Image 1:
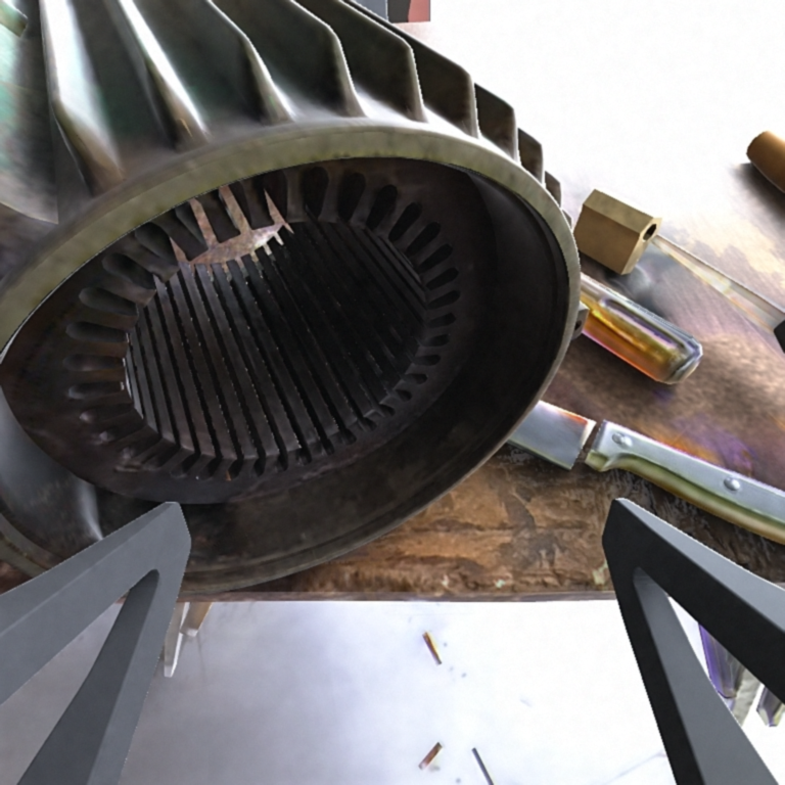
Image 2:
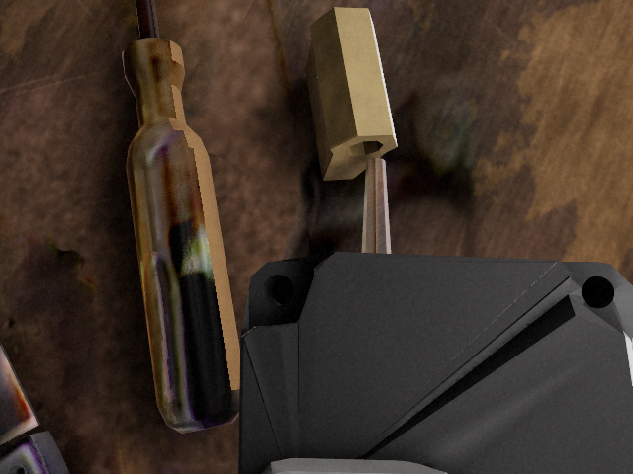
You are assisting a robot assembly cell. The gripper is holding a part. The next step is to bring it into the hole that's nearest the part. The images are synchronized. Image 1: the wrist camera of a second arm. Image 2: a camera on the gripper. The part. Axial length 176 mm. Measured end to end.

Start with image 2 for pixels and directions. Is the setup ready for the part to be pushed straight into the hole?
No. Swing the part's back end 9.6° to the right, pivoting on its leading end. Move the part 3 mm to the left and 4 mm toward the viewer. Then guide it straight in.
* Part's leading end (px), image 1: (655,238)
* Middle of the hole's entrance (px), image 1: (649,232)
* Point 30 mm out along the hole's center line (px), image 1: (694,255)
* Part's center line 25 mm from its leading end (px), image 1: (687,260)
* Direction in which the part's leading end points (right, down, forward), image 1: [-0.43, -0.70, 0.58]
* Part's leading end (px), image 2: (375,161)
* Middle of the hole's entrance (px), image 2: (364,148)
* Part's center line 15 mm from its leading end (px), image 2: (375,206)
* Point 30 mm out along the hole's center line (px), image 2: (381,240)
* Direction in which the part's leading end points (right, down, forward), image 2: [0.02, -0.98, 0.21]
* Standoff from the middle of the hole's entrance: 3 mm
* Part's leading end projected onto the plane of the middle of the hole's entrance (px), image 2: (373,151)
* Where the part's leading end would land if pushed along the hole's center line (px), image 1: (650,236)
